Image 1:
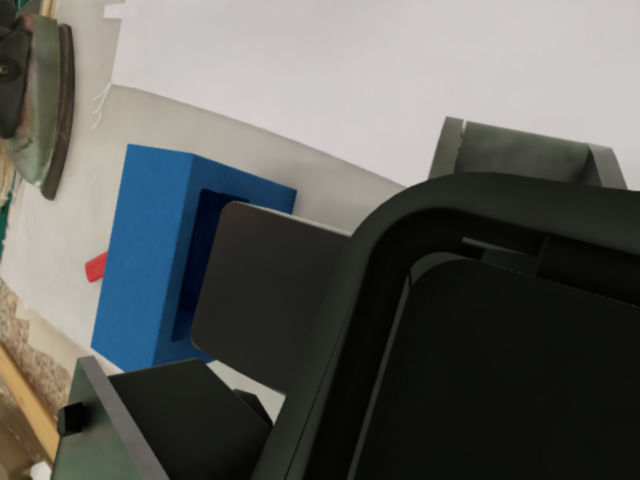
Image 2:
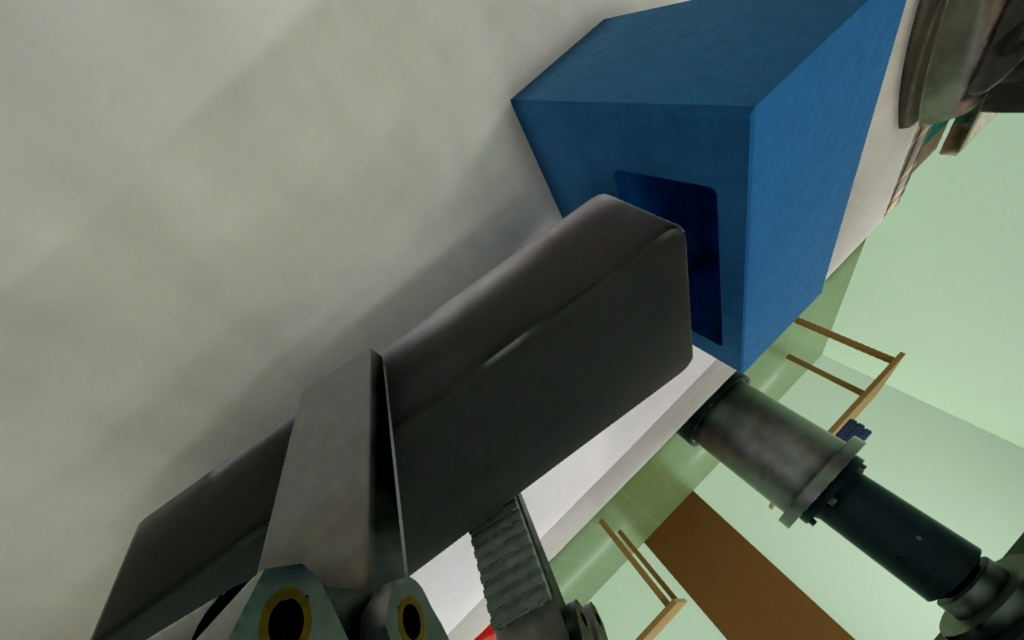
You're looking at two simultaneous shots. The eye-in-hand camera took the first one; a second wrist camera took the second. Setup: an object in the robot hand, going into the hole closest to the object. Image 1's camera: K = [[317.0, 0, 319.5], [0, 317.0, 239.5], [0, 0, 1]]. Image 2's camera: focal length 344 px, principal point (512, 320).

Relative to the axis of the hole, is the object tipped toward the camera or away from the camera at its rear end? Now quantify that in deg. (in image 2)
1° away
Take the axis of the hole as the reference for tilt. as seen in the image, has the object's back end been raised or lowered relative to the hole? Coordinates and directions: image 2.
it's been raised.
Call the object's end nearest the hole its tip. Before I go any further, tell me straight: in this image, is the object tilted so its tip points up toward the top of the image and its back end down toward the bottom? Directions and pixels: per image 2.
No
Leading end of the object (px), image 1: (225, 269)
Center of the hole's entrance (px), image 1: (213, 265)
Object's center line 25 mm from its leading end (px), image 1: (265, 286)
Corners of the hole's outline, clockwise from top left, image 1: (201, 187), (250, 199), (223, 328), (170, 343)
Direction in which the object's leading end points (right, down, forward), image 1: [-0.89, -0.29, 0.34]
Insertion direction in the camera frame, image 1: [-0.86, -0.23, 0.46]
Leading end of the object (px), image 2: (657, 283)
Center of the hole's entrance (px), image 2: (673, 267)
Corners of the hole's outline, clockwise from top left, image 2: (610, 166), (716, 188), (722, 347), (650, 307)
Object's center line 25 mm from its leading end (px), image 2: (601, 324)
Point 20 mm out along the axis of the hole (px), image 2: (634, 304)
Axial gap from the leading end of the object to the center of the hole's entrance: 8.5 mm
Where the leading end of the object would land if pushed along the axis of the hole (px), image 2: (673, 267)
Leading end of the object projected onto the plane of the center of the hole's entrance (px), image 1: (213, 265)
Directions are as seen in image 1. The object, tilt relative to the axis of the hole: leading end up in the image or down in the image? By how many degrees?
1° up
